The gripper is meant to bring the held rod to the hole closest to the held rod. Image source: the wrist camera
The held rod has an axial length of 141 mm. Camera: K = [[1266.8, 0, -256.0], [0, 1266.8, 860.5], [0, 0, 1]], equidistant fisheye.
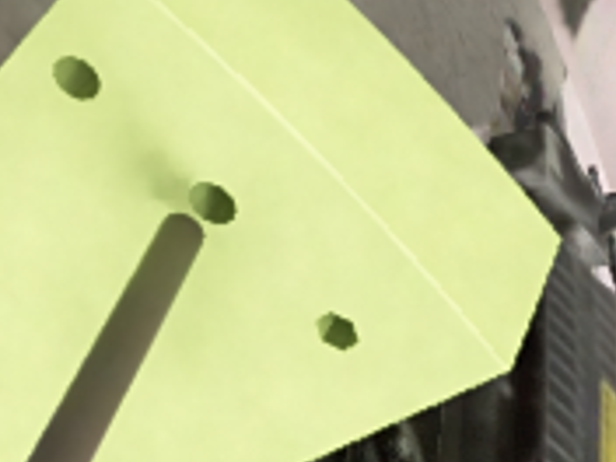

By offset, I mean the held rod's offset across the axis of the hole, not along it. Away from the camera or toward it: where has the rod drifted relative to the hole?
Away from it

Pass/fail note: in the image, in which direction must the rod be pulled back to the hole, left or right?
Right

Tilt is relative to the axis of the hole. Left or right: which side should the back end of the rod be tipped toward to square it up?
Left

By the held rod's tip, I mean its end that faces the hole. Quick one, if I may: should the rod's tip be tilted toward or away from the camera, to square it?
Toward
